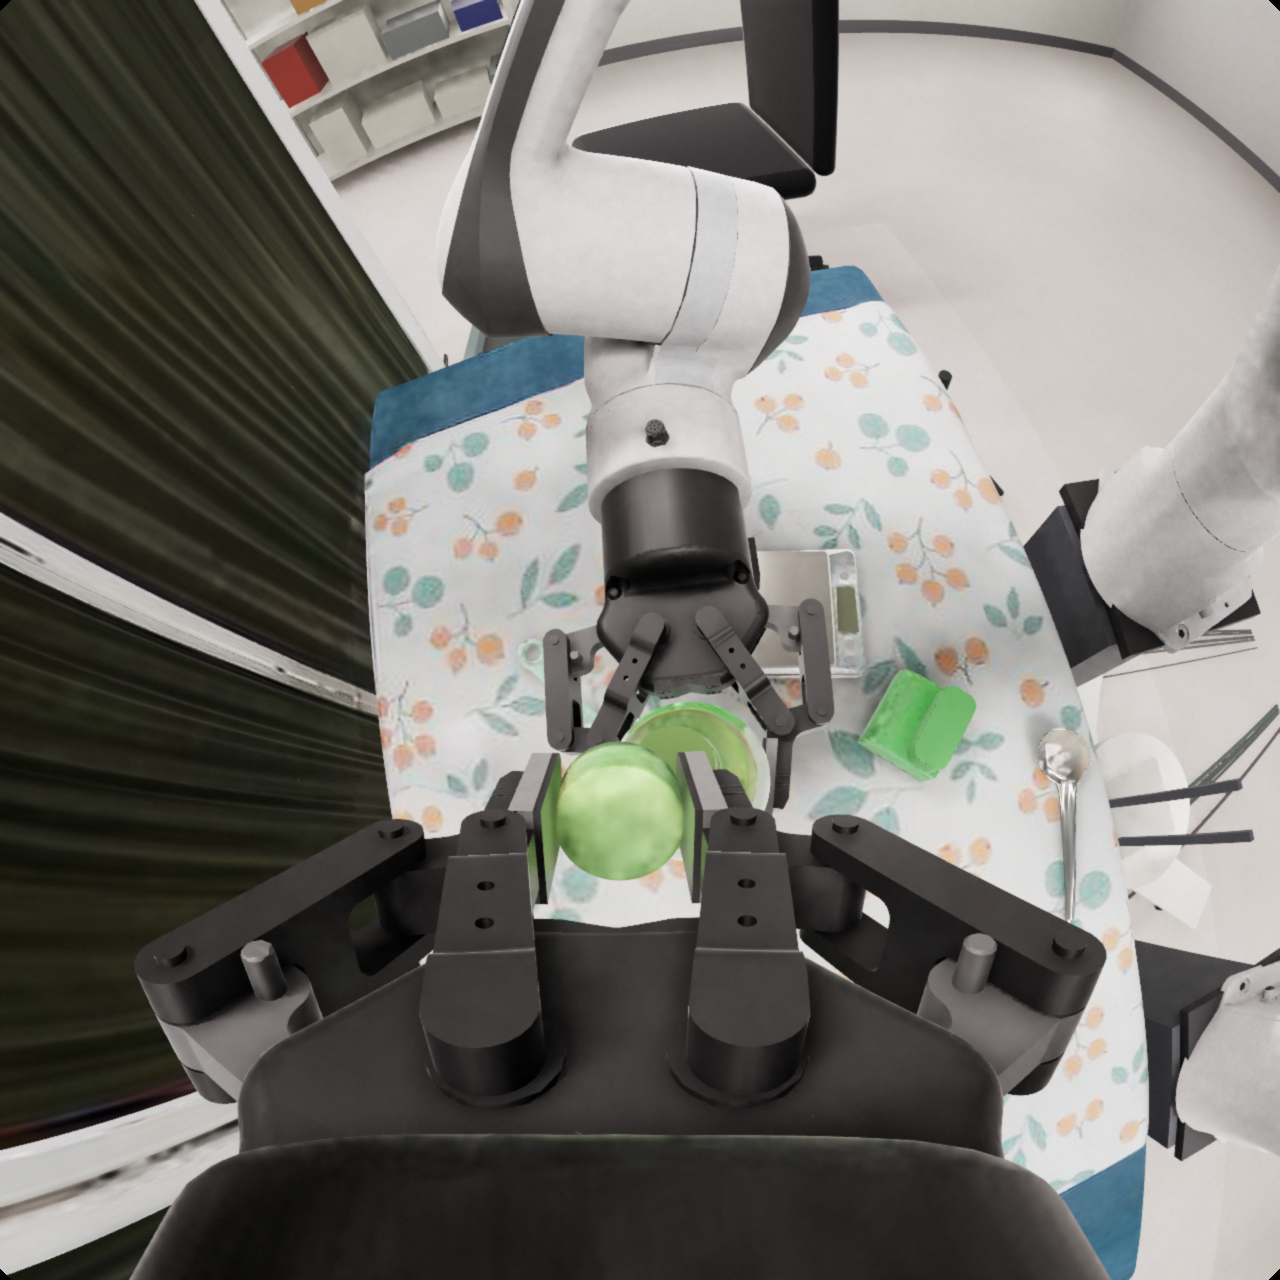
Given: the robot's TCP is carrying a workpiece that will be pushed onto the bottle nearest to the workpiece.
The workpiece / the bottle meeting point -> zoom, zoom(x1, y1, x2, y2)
zoom(520, 670, 750, 900)
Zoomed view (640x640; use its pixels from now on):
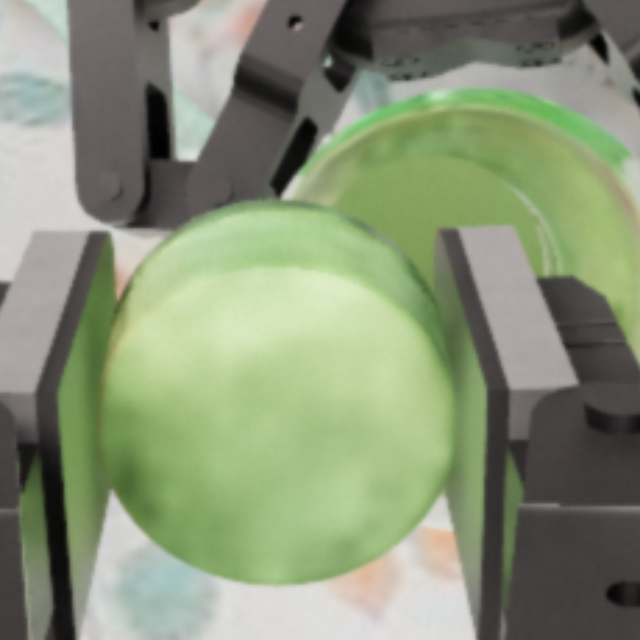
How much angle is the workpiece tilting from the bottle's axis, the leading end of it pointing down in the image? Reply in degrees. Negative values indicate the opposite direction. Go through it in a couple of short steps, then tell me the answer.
Leading end at (276, 358)
10 mm back along its center line: (277, 401)
If it were straight, that would be at (253, 352)
The difference has a component of 48.7 px down in the image
At about 11.69 px/mm, that's 48.7 / 11.69 = 4.2 mm
Its rear end leans asin(4.2 / 10) = 25° that way, so its leading end points up in the image
So: -25
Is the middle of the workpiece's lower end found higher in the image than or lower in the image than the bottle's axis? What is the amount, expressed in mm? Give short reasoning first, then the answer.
Leading end at (276, 358), bottle at (427, 268)
Gap along the axis ≈ 31.6 mm
Pushed straight on, it lands at (335, 371)
Its miss has a component of 100.9 px down in the image
Scale that way ≈ 9.17 px/mm
Offset = 100.9 / 9.17 = 11.0 mm
So: Lower, 11.0 mm
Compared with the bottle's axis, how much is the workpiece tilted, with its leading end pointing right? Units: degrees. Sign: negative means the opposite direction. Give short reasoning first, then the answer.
Leading end at (276, 358)
10 mm back along its center line: (277, 401)
If it were straight, that would be at (253, 352)
The difference has a component of 21.2 px right
At about 11.58 px/mm, that's 21.2 / 11.58 = 1.8 mm
Its rear end leans asin(1.8 / 10) = 10° that way, so its leading end points left
So: -10
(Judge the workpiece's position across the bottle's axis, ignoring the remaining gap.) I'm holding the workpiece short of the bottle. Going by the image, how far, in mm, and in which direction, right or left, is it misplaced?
10.1 mm, left
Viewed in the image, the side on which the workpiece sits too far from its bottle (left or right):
Left
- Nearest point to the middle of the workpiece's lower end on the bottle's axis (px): (387, 235)
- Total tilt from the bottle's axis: 27 degrees
